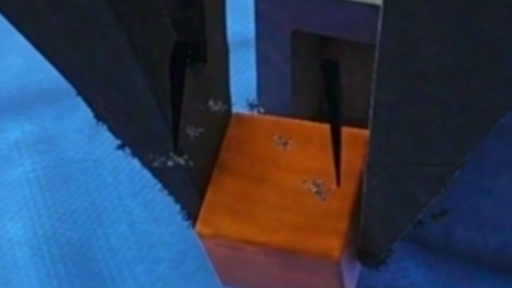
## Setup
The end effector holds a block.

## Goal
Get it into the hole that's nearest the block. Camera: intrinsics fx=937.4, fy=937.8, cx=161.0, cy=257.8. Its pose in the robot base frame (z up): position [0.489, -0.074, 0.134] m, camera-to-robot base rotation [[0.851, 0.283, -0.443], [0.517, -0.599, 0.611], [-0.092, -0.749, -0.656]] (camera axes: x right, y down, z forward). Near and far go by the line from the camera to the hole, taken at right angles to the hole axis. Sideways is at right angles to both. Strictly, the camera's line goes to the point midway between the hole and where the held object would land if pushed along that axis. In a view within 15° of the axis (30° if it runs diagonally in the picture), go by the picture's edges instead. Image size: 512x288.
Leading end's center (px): (308, 154)
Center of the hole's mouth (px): (352, 101)
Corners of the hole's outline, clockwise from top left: (290, 28), (424, 53), (412, 171), (290, 141)
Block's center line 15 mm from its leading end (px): (288, 226)
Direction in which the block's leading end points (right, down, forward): [0.30, -0.90, 0.32]
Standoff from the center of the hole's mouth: 20.1 mm
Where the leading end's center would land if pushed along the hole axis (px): (351, 100)
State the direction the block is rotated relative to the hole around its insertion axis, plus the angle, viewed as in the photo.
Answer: clockwise, 3°
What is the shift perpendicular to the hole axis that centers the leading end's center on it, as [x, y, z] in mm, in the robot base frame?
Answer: [0.2, 0.0, 0.0]
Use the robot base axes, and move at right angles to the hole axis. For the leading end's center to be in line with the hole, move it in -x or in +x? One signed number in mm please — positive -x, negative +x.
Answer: -0.2
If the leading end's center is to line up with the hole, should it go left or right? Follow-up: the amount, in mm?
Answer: 0.2 mm right
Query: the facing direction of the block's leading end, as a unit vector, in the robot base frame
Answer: [-0.14, 0.89, 0.43]
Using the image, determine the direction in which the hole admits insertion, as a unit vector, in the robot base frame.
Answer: [0.00, 1.00, 0.00]
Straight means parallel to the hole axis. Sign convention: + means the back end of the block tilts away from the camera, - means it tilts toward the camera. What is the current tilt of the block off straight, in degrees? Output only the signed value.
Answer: +19
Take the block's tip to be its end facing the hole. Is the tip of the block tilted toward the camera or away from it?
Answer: toward
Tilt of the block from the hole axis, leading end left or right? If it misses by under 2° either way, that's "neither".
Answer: Left
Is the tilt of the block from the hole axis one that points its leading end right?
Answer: No
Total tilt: 27°
